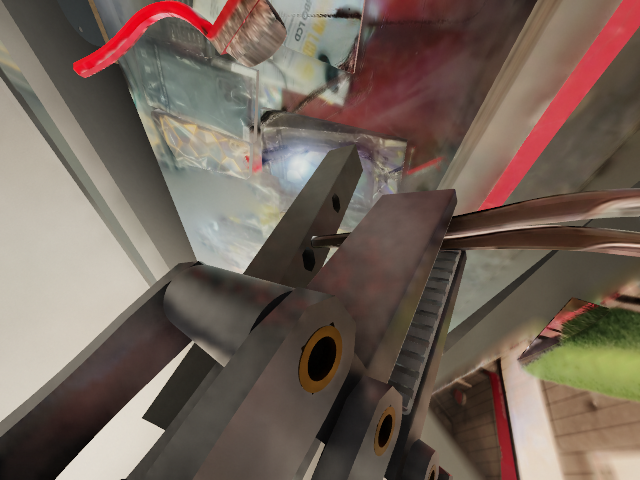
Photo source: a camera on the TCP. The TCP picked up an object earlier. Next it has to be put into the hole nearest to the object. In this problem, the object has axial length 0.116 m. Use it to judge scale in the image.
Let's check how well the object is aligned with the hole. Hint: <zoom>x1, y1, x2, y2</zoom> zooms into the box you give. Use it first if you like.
<zoom>260, 200, 370, 310</zoom>
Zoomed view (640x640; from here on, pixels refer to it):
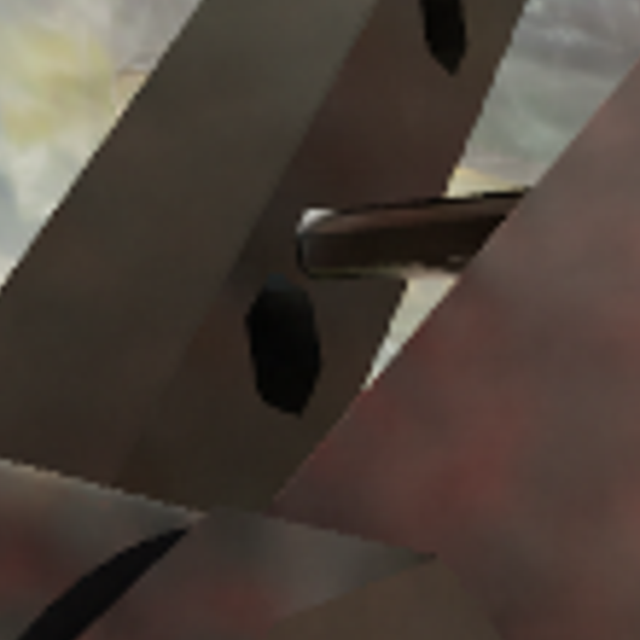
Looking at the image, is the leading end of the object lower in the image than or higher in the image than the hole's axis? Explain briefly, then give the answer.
Leading end at (311, 245), hole at (285, 344)
Gap along the axis ≈ 1.5 mm
Pushed straight in, it lands at (294, 246)
Its miss has a component of 97.4 px toward the top of the picture
Scale that way ≈ 13.39 px/mm
Offset = 97.4 / 13.39 = 7.3 mm
So: higher
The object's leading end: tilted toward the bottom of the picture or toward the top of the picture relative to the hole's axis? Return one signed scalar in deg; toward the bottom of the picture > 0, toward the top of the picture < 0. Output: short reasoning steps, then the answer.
Leading end at (311, 245)
10 mm back along its center line: (427, 239)
If it were straight, that would be at (432, 237)
The difference has a component of 1.8 px toward the bottom of the picture
At about 14.0 px/mm, that's 1.8 / 14.0 = 0.1 mm
Its back end leans asin(0.1 / 10) = 1° that way, so its leading end points toward the top of the picture
So: -1
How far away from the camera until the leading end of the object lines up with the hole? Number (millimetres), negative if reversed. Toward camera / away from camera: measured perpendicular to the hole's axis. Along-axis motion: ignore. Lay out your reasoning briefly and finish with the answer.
Leading end at (311, 245), hole at (285, 344)
Gap along the axis ≈ 1.5 mm
Pushed straight in, it lands at (294, 246)
Its miss has a component of 13.4 px further from the camera
Scale that way ≈ 6.83 px/mm
Offset = 13.4 / 6.83 = 2.0 mm
So: -2.0
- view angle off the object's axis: 55°
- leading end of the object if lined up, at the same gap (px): (303, 344)
